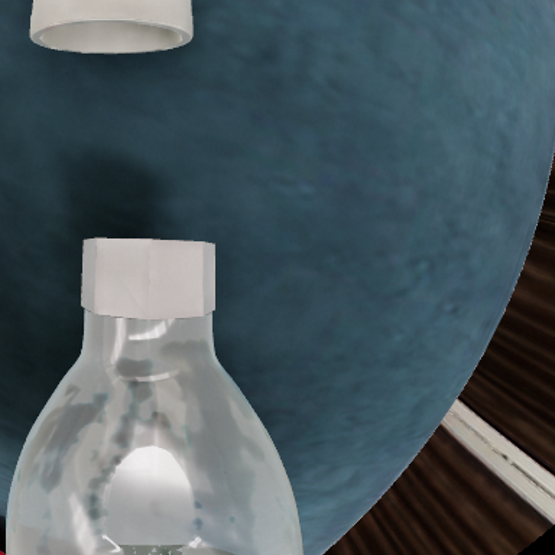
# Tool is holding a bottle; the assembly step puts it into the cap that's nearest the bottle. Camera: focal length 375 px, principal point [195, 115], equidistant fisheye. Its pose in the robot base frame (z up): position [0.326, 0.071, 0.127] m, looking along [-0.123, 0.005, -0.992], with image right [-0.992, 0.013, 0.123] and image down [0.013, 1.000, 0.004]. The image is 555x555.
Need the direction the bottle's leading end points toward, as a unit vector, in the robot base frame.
[-0.06, -0.92, -0.38]

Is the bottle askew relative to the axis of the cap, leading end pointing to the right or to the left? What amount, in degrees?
5° right

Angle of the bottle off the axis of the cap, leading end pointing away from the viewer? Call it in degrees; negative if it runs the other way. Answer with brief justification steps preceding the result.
Leading end at [149, 242]
50 mm back along its center line: [150, 464]
If it were straight, that would be at [160, 418]
The difference has a component of 54.2 px toward the viewer
At about 2.94 px/mm, that's 54.2 / 2.94 = 18.4 mm
Its tail end leans asin(18.4 / 50) = 22° that way, so its leading end points away from the viewer
Final answer: 22

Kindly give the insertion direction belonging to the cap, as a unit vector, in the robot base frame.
[0.00, -1.00, -0.01]

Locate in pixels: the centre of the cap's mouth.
[111, 40]

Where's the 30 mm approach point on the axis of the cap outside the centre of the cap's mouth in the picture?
[113, 193]

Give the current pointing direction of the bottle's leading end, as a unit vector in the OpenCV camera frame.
[0.00, -0.93, 0.38]

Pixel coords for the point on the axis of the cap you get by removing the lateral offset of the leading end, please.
[115, 243]

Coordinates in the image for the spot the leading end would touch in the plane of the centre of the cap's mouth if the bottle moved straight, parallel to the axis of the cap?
[145, 39]

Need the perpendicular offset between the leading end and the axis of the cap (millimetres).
6.8
